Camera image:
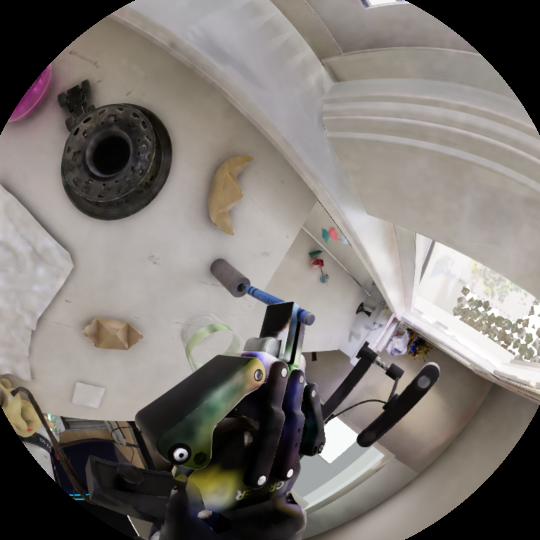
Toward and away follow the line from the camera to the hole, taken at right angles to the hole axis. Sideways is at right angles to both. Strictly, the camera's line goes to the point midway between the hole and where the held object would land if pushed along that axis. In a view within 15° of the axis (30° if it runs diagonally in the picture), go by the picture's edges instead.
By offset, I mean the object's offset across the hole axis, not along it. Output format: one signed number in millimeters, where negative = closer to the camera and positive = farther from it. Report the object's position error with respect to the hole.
-6

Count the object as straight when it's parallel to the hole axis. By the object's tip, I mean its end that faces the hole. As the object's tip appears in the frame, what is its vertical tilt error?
Tip tilted down

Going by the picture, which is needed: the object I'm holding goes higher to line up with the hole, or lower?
lower

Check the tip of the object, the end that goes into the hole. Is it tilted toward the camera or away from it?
Away from it

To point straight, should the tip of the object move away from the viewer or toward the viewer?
toward
